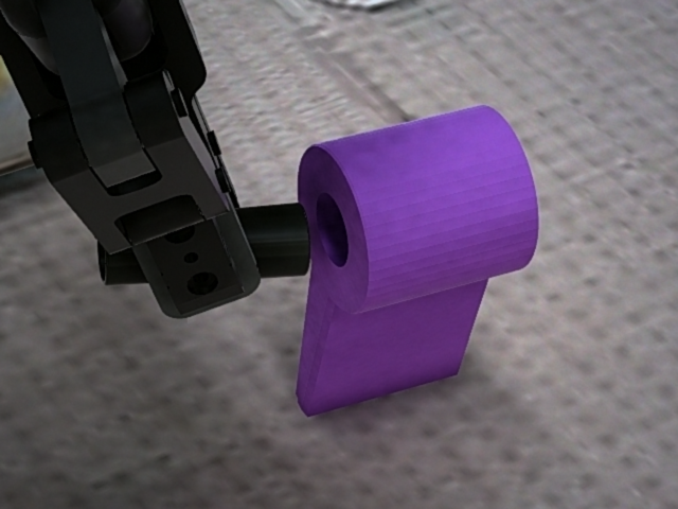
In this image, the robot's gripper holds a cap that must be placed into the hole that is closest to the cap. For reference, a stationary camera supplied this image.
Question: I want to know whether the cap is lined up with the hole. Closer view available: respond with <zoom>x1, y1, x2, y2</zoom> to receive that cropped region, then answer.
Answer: <zoom>20, 40, 440, 460</zoom>
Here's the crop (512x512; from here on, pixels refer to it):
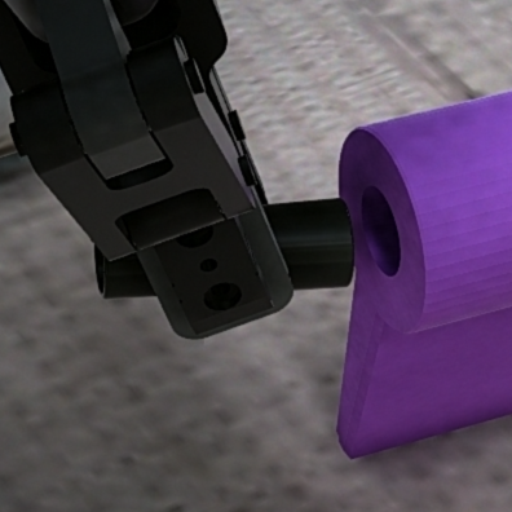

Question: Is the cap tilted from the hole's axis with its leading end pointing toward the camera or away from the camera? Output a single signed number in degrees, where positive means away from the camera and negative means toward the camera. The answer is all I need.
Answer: -7

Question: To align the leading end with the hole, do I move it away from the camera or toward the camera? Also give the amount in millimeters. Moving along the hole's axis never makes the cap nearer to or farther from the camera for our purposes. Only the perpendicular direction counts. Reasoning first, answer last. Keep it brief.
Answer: Leading end at x=344, y=242, hole at x=380, y=231
Gap along the axis ≈ 5.6 mm
Pushed straight in, it lands at x=373, y=235
Its miss has a component of 8.1 px away from the camera
Scale that way ≈ 1.96 px/mm
Offset = 8.1 / 1.96 = 4.1 mm
Answer: toward, 4.1 mm

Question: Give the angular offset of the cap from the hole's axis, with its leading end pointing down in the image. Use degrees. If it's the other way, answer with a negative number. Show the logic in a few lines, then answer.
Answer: Leading end at x=344, y=242
30 mm back along its center line: x=177, y=255
If it were straight, that would be at x=186, y=282
The difference has a component of 28.6 px up in the image
At about 5.75 px/mm, that's 28.6 / 5.75 = 5.0 mm
Its tail end leans asin(5.0 / 30) = 10° that way, so its leading end points down in the image
Answer: 10
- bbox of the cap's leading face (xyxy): [334, 197, 355, 287]
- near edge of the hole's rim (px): x=396, y=226
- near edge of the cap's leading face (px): x=354, y=239
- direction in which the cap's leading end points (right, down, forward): [0.97, -0.08, 0.23]
